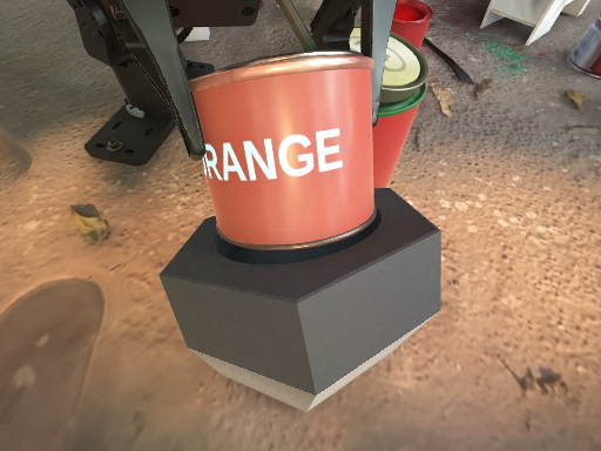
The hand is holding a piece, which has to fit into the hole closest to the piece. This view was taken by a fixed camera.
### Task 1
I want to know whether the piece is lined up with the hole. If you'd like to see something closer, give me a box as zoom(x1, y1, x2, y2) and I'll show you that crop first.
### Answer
zoom(110, 20, 470, 380)
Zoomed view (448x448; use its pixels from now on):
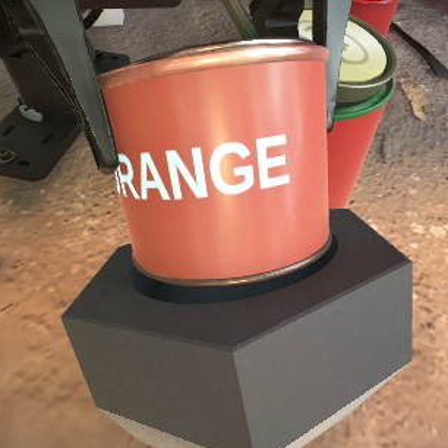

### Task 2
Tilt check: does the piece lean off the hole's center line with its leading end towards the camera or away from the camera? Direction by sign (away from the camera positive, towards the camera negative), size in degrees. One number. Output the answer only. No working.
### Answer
1

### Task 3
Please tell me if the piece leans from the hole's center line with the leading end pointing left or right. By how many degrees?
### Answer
3° left

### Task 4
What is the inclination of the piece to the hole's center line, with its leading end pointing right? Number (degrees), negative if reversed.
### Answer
-3

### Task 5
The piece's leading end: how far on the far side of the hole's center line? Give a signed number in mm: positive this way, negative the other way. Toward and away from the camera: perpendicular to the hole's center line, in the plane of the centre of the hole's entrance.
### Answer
0.1

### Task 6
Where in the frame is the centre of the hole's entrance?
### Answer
(231, 251)

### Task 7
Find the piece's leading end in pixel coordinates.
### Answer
(231, 241)

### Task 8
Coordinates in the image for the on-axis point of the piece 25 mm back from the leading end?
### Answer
(223, 181)

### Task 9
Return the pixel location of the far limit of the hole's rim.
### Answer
(226, 223)

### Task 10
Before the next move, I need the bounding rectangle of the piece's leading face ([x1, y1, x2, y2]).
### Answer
[133, 212, 331, 287]

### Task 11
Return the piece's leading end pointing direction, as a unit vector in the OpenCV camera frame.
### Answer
[0.11, 0.92, 0.38]

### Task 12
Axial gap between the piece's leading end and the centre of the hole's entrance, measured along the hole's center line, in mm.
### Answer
4.3 mm

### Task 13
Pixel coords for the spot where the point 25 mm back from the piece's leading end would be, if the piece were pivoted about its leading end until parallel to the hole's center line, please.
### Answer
(220, 181)
